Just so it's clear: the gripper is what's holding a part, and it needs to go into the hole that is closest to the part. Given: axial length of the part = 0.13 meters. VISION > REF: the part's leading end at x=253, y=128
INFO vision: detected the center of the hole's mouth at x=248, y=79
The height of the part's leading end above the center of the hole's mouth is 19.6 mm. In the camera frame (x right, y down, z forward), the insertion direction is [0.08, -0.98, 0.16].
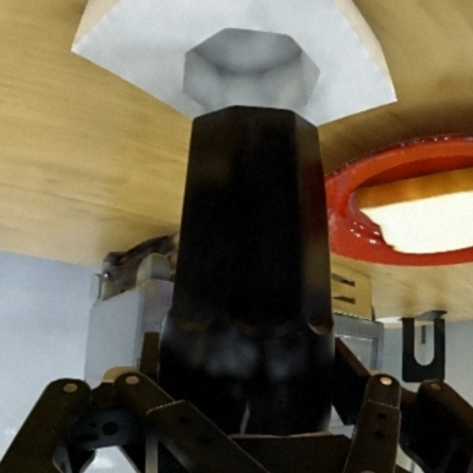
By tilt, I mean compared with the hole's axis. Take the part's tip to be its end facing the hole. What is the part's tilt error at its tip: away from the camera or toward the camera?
The tip is off by 16° toward the camera.
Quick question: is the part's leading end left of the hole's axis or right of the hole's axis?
right
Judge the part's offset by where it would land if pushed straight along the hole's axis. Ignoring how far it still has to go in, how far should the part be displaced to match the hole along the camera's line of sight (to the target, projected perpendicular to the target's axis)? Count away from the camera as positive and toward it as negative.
-9.5 mm
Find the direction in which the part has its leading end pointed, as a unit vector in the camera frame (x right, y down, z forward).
[0.03, -0.99, -0.12]
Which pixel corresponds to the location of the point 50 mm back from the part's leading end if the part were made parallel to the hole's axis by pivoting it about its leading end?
x=253, y=240
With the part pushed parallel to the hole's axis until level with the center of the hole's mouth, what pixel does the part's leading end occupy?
x=252, y=94
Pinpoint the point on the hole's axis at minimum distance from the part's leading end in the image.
x=249, y=114
